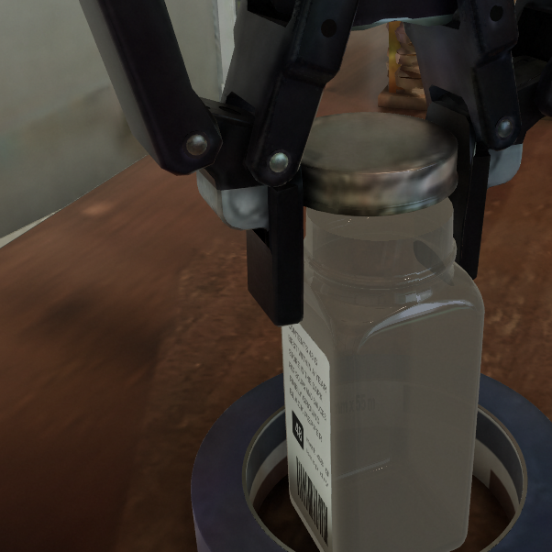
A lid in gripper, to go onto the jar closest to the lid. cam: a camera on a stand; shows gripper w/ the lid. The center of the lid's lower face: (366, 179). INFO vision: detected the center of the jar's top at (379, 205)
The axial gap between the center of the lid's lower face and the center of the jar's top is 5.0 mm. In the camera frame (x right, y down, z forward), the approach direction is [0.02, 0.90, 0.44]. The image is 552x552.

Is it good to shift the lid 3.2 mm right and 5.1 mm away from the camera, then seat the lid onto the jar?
No. That move goes the wrong way. Move the lid 3.2 mm right and 5.1 mm toward the camera. Then slide it straight on.
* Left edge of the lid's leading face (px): (276, 178)
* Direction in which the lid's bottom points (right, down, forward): [0.01, 0.90, 0.44]
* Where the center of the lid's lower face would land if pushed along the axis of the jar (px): (366, 197)
